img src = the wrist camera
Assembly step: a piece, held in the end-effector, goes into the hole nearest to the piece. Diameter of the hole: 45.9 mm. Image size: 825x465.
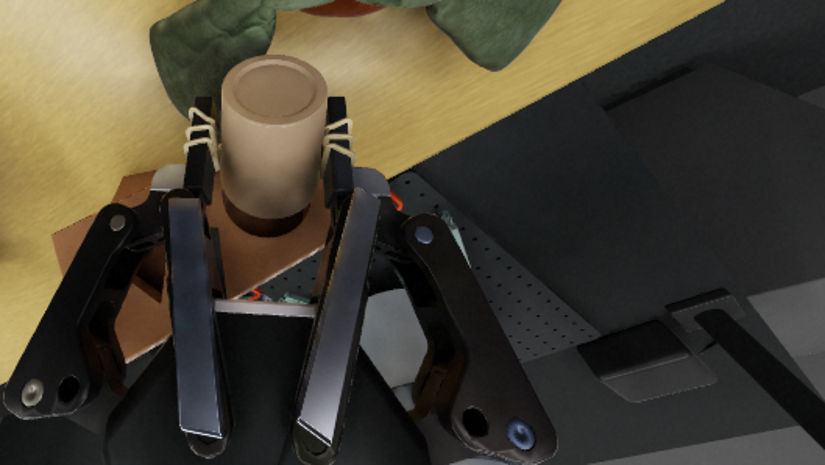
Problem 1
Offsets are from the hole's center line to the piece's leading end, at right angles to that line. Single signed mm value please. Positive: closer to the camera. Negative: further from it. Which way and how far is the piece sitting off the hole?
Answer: -1.9
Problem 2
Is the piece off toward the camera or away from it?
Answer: away
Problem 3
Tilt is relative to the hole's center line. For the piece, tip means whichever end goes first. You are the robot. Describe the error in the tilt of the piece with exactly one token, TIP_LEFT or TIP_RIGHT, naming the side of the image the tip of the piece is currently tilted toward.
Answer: TIP_RIGHT
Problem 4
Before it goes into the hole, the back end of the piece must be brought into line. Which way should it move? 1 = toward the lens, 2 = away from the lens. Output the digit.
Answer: 1
